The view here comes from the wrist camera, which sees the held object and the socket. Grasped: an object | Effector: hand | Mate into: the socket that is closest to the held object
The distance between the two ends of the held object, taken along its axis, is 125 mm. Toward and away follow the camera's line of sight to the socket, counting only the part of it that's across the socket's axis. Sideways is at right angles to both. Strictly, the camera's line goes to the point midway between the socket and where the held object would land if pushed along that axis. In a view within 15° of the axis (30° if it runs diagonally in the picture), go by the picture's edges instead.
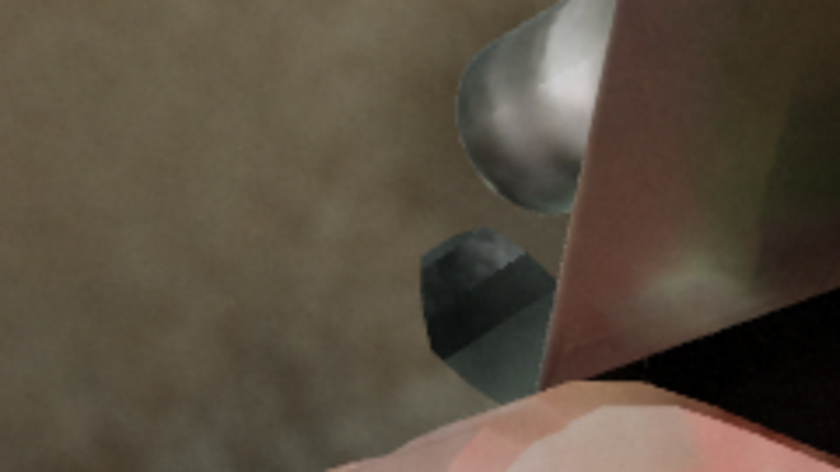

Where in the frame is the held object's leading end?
[521, 133]

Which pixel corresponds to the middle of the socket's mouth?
[497, 316]

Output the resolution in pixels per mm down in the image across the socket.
25.0

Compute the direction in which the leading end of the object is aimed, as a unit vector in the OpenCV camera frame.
[-0.68, 0.38, 0.63]

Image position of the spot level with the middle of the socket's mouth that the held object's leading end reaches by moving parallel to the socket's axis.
[344, 257]

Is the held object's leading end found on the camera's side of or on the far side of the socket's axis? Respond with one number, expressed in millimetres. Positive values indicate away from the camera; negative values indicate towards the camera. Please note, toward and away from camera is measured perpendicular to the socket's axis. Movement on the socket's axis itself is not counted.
-5.0

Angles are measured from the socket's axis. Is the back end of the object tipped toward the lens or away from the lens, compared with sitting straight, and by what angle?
Toward the lens, 4°

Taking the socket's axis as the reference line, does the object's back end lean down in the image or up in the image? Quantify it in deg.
4 degrees down

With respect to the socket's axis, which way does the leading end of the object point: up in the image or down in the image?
Up
